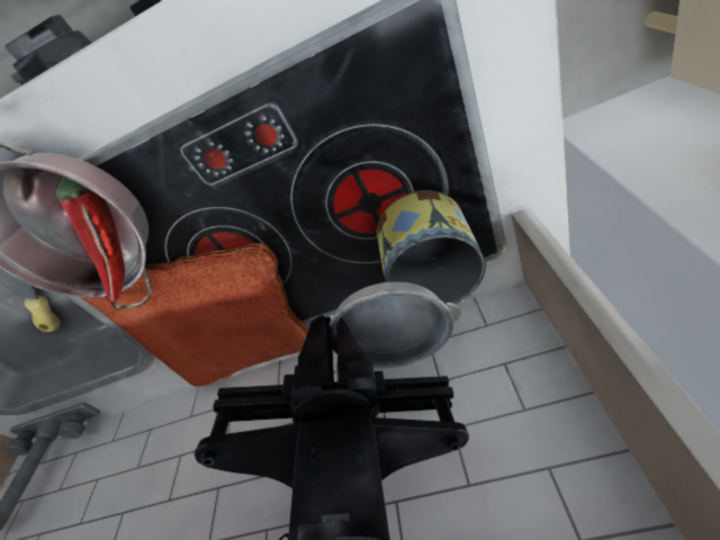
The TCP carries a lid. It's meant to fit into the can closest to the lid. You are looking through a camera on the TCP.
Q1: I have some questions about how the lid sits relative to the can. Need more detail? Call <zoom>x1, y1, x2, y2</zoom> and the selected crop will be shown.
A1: <zoom>230, 140, 570, 480</zoom>
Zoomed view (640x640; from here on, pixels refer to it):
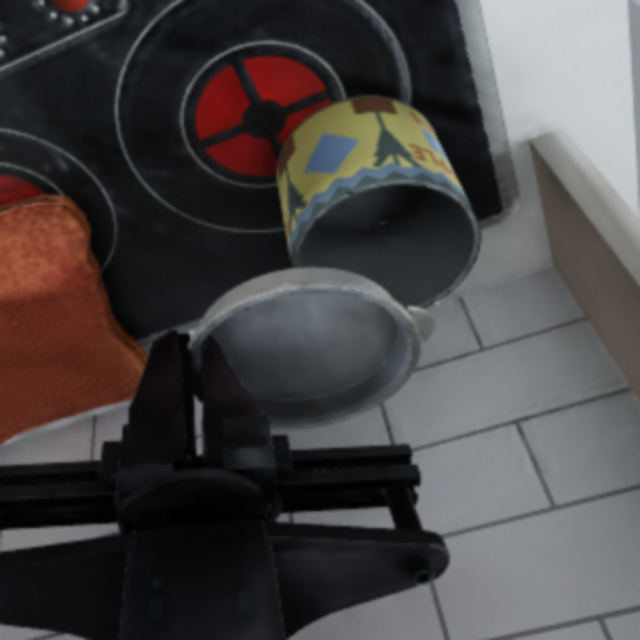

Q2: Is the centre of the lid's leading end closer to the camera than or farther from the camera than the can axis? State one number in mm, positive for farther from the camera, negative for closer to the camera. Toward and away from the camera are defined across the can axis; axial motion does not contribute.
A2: -15

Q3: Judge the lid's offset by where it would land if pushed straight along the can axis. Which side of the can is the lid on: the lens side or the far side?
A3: the lens side

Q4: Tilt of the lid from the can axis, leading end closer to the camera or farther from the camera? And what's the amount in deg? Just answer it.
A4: 3 degrees closer

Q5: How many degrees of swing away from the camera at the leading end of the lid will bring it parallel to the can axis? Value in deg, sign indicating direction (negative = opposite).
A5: 3

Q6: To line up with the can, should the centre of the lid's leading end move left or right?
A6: Right

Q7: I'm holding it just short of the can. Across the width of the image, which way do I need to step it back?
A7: To the right.

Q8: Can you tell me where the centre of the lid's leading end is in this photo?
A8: (298, 338)

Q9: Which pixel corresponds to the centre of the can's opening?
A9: (386, 256)

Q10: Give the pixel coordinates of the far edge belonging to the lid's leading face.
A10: (317, 393)

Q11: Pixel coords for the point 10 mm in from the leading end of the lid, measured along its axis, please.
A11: (303, 367)

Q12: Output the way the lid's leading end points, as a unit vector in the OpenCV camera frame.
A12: [-0.07, -0.69, 0.72]

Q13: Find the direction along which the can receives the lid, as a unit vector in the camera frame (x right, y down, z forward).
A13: [-0.07, -0.65, 0.75]

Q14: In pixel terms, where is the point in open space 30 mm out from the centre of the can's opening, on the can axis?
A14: (407, 322)

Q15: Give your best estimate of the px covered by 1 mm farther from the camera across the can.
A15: 2.2

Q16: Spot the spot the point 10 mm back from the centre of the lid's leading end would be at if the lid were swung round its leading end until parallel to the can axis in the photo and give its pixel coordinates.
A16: (303, 365)

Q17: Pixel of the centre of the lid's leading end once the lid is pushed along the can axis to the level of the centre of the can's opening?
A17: (283, 245)
